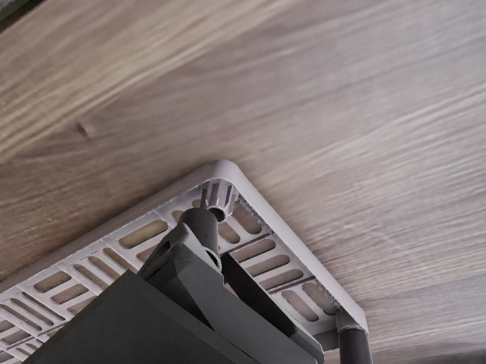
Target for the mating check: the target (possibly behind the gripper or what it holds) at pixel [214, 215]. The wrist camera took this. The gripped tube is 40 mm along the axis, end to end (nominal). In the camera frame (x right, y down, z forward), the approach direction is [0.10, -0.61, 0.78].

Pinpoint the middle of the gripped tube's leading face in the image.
(197, 223)

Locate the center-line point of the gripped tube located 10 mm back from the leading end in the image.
(196, 233)

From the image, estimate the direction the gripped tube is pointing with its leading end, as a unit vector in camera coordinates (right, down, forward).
[-0.04, -0.46, 0.89]

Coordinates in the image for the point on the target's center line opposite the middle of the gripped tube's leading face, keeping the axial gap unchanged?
(213, 221)

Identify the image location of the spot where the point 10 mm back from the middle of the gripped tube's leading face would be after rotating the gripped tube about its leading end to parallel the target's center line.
(194, 235)

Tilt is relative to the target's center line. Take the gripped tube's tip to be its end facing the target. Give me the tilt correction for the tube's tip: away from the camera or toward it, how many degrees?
Toward the camera, 12°

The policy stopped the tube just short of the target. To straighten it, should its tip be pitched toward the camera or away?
Its tip should be pitched toward the camera.

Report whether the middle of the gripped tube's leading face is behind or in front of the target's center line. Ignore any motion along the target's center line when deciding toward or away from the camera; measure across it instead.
behind

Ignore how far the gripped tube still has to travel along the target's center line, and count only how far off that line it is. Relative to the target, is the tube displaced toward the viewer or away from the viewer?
Away from the viewer

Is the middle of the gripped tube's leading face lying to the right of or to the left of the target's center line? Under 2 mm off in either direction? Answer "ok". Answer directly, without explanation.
left

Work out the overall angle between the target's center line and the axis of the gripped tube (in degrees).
13°
